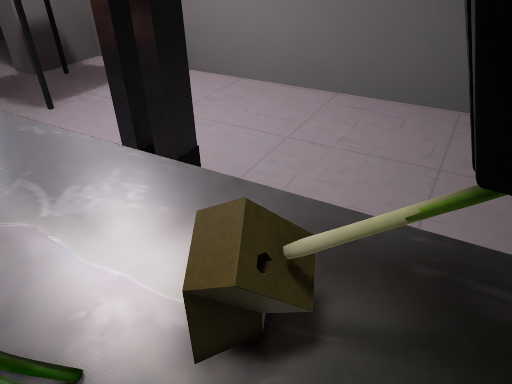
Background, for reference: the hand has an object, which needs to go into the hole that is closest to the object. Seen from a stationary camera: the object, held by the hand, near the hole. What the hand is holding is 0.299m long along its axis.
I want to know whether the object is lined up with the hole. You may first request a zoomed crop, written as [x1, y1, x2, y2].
[230, 170, 390, 330]
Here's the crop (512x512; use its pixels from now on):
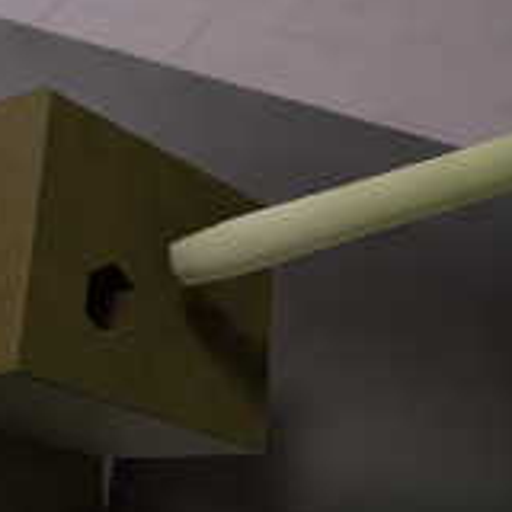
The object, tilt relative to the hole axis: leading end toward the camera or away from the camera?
Toward
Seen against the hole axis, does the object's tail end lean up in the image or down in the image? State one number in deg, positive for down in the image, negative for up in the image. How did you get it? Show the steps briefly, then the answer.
Leading end at (175, 265)
30 mm back along its center line: (413, 192)
If it were straight, that would be at (407, 230)
The difference has a component of 37.3 px up in the image
At about 9.86 px/mm, that's 37.3 / 9.86 = 3.8 mm
Its tail end leans asin(3.8 / 30) = 7° that way, so its leading end points down in the image
Final answer: -7
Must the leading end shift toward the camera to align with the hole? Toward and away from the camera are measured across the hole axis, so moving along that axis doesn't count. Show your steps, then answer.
Leading end at (175, 265), hole at (111, 300)
Gap along the axis ≈ 3.0 mm
Pushed straight in, it lands at (155, 268)
Its miss has a component of 48.2 px away from the camera
Scale that way ≈ 5.53 px/mm
Offset = 48.2 / 5.53 = 8.7 mm
Final answer: Yes
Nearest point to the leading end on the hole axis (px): (131, 297)
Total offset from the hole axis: 9.2 mm
